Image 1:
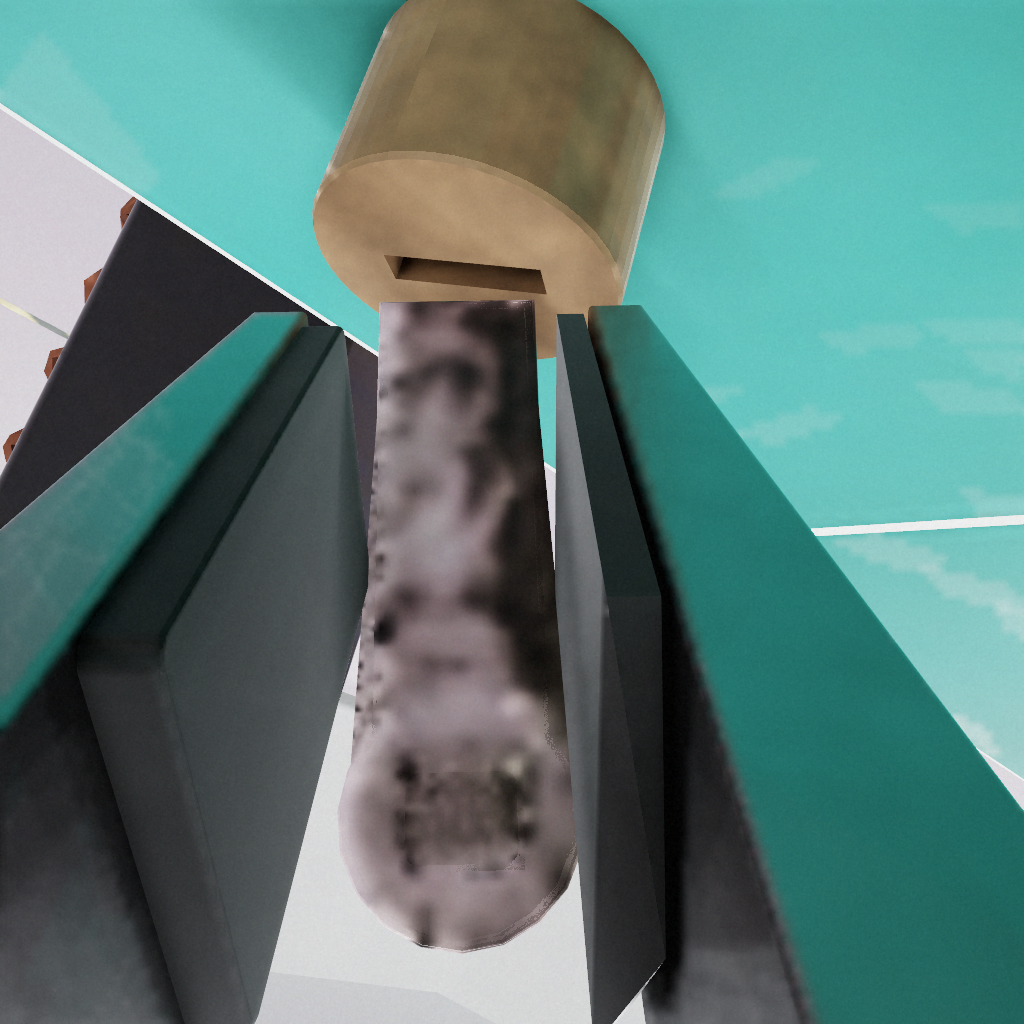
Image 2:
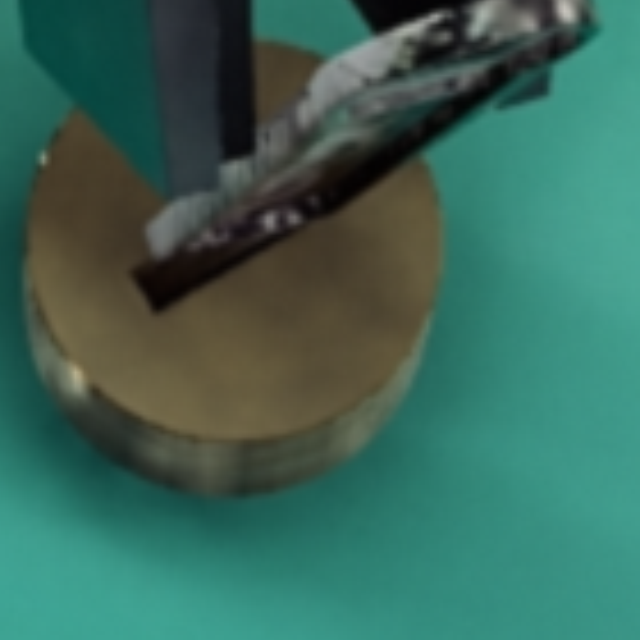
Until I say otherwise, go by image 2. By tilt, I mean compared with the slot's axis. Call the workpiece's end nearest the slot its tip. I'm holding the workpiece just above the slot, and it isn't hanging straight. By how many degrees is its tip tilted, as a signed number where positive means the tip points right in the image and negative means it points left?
-17°

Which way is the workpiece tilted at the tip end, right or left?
Left

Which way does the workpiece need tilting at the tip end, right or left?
Right

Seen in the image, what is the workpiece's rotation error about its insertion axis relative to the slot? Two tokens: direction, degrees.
clockwise 13

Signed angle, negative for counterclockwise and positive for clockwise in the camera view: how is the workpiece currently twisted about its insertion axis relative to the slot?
13°

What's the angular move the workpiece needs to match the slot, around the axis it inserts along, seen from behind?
13 degrees counterclockwise
